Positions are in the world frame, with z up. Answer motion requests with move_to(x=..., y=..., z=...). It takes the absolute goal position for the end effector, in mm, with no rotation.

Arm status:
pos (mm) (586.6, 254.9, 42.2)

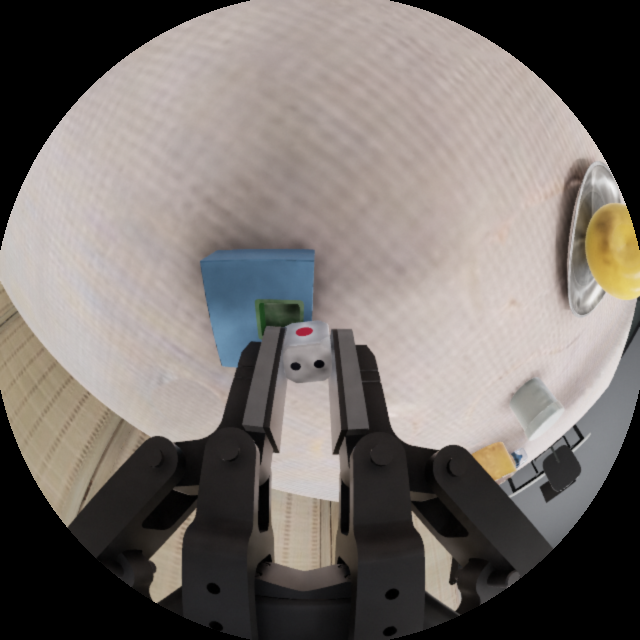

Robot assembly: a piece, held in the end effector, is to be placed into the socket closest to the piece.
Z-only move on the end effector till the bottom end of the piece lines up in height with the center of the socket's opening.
move_to(x=586.6, y=254.9, z=29.4)
